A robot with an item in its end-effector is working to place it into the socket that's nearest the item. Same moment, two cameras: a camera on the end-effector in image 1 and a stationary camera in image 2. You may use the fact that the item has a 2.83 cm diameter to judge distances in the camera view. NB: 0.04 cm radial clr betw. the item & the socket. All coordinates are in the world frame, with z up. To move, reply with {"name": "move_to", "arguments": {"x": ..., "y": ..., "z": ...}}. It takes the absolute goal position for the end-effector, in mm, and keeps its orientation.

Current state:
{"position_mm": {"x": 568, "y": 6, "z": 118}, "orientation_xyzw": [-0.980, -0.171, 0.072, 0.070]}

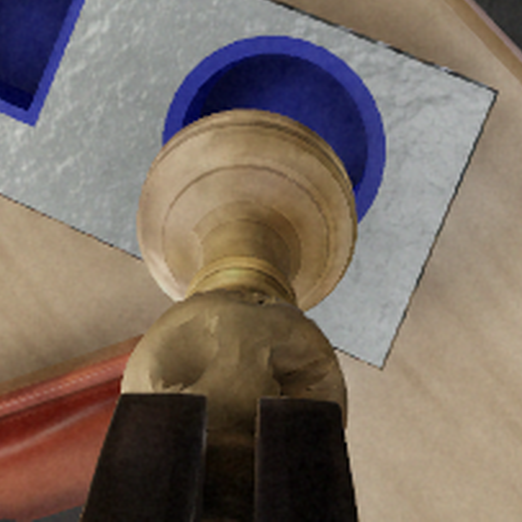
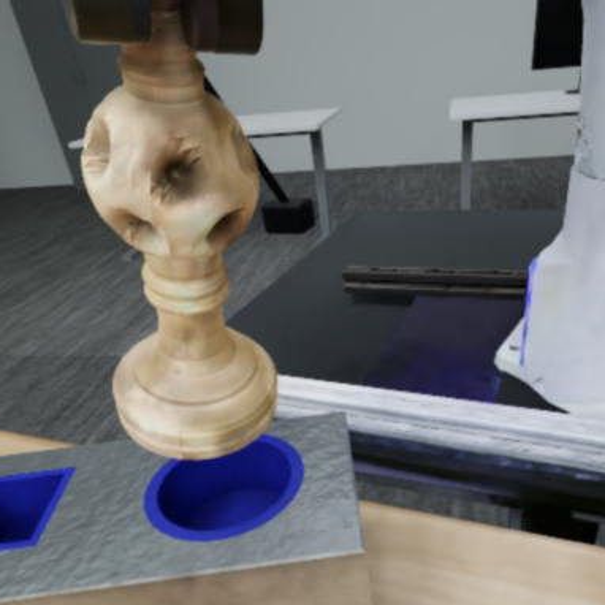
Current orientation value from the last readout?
[-0.980, -0.171, 0.072, 0.070]
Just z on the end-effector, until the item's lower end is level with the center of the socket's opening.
{"name": "move_to", "arguments": {"x": 568, "y": 6, "z": 94}}
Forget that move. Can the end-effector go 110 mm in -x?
{"name": "move_to", "arguments": {"x": 458, "y": 6, "z": 118}}
